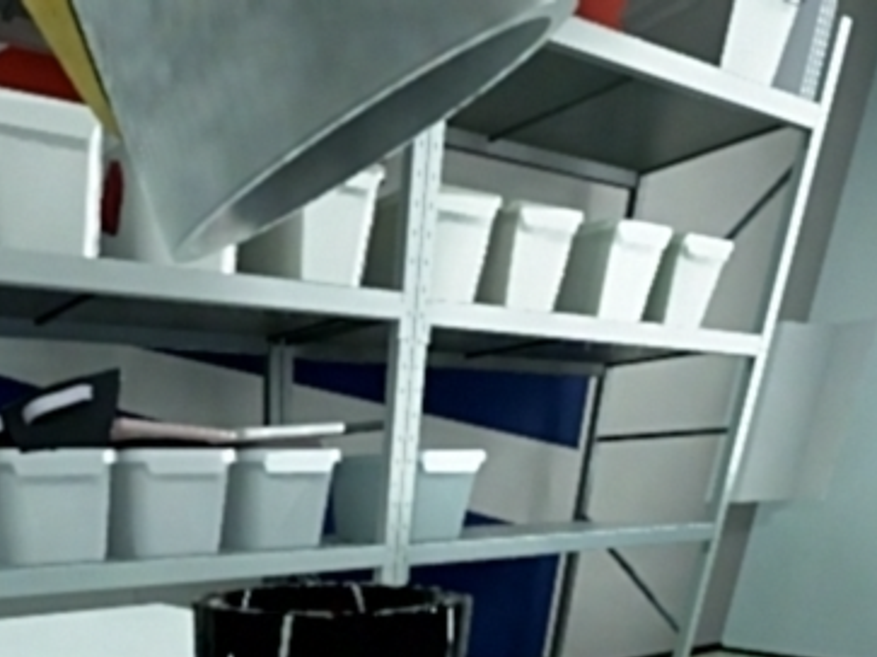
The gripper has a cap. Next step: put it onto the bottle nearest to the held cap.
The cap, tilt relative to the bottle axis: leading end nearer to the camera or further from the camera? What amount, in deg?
8 deg further

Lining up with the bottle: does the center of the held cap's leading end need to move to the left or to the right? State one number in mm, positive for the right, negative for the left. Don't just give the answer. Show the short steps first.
Leading end at [356, 149], bottle at [329, 597]
Gap along the axis ≈ 27.6 mm
Pushed straight on, it lands at [335, 599]
Its miss has a component of 6.6 px to the right
Scale that way ≈ 12.07 px/mm
Offset = 6.6 / 12.07 = 0.5 mm
=> -0.5

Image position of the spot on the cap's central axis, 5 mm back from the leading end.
[330, 50]
